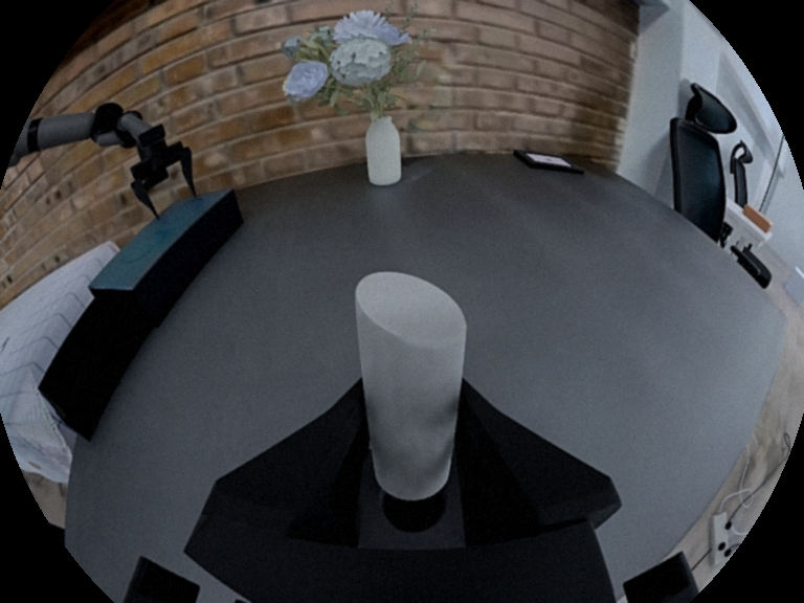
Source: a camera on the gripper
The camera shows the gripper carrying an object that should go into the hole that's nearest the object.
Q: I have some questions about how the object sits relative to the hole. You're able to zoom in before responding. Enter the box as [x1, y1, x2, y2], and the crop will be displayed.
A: [220, 190, 620, 590]
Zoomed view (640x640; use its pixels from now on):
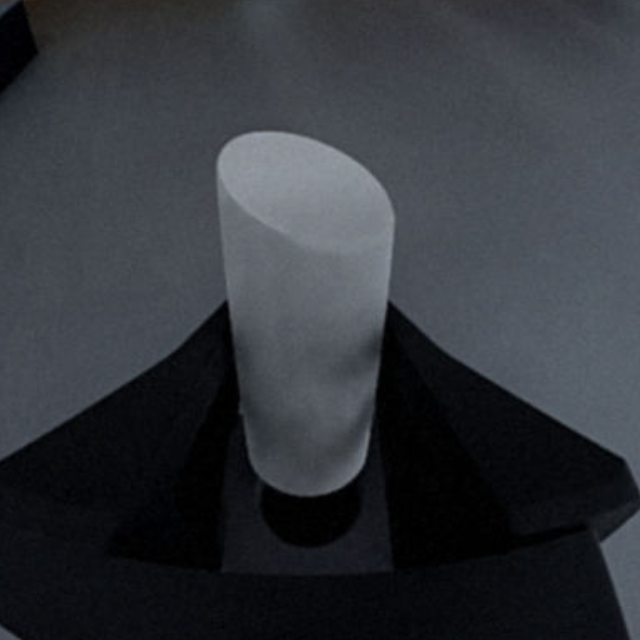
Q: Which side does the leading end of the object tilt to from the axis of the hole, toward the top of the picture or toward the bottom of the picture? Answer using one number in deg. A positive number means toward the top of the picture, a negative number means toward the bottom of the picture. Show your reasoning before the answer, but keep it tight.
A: Leading end at (307, 449)
50 mm back along its center line: (307, 321)
If it were straight, that would be at (306, 397)
The difference has a component of 83.6 px toward the top of the picture
At about 4.27 px/mm, that's 83.6 / 4.27 = 19.6 mm
Its top leans asin(19.6 / 50) = 23° that way, so its leading end points toward the bottom of the picture
Answer: -23
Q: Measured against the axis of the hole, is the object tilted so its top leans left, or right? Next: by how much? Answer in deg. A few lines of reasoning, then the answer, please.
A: Leading end at (307, 449)
50 mm back along its center line: (307, 321)
If it were straight, that would be at (306, 397)
The difference has a component of 2.9 px right
At about 4.79 px/mm, that's 2.9 / 4.79 = 0.6 mm
Its top leans asin(0.6 / 50) = 1° that way, so its leading end points left
Answer: Right, 1 degree
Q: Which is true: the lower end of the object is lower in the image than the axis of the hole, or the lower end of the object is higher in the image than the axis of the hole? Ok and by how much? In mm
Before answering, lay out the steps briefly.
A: Leading end at (307, 449), hole at (309, 496)
Gap along the axis ≈ 19.2 mm
Pushed straight in, it lands at (307, 461)
Its miss has a component of 34.8 px toward the top of the picture
Scale that way ≈ 2.85 px/mm
Offset = 34.8 / 2.85 = 12.2 mm
Answer: Higher, 12.2 mm
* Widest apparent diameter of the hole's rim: 110 px
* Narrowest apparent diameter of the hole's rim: 100 px
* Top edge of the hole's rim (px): (308, 446)
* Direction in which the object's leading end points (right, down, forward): [0.02, 0.93, 0.36]
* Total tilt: 23 degrees
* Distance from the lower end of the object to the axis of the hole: 12.2 mm
